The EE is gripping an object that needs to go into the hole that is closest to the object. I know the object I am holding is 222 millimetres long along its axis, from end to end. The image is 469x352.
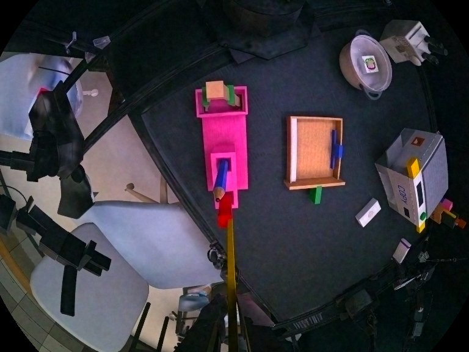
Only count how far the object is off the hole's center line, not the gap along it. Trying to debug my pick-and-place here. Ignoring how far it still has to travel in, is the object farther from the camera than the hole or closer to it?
Closer
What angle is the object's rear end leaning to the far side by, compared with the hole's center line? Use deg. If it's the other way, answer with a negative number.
-1
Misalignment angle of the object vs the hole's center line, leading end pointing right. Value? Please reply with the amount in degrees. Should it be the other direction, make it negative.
-1
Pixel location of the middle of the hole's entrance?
(226, 198)
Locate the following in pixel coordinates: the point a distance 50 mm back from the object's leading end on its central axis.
(225, 217)
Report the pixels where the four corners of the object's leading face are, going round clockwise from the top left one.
(220, 195), (230, 194), (231, 204), (221, 204)
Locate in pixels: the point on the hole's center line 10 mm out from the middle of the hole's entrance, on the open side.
(225, 201)
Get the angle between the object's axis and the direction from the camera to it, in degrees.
24°
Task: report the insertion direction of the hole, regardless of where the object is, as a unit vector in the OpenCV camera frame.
[-0.01, -0.30, 0.95]
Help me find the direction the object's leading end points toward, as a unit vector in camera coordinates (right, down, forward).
[-0.03, -0.28, 0.96]
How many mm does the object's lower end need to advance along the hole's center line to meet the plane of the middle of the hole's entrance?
Unclear from this far: roughly 0 to 25 mm. A closer look would settle it.
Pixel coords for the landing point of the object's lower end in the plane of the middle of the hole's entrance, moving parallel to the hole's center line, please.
(226, 196)
